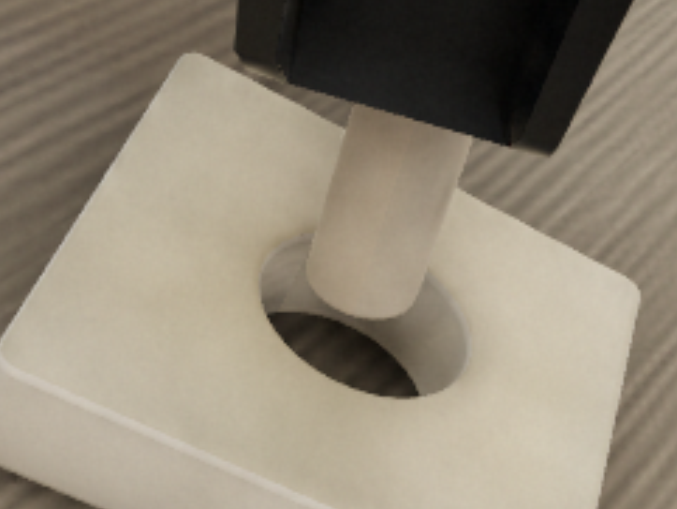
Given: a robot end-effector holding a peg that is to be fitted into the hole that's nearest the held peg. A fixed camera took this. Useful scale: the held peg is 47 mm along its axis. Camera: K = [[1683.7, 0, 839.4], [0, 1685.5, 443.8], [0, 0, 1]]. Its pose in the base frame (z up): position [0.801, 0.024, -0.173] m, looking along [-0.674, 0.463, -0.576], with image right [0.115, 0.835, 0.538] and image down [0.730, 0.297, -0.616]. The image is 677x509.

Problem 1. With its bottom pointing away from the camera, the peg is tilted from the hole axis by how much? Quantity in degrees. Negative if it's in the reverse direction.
+1
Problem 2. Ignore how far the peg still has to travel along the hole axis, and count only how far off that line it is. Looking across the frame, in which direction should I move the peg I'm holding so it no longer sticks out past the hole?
To the right.
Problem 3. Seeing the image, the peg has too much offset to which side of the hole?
The left
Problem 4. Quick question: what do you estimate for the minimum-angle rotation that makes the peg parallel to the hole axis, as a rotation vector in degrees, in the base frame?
[-8, 1, 0]
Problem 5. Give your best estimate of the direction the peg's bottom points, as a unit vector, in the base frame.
[0.02, 0.14, -0.99]
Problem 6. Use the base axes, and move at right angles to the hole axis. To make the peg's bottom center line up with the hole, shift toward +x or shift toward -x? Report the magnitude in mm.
+x, 0.4 mm
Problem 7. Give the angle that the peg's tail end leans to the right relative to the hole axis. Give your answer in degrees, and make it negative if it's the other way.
-8
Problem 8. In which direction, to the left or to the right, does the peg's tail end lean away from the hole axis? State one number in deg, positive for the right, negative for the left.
-8
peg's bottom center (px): [360, 284]
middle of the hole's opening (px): [369, 311]
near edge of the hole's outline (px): [334, 375]
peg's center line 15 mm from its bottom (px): [407, 141]
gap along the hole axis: 2.0 mm
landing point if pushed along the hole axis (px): [351, 301]
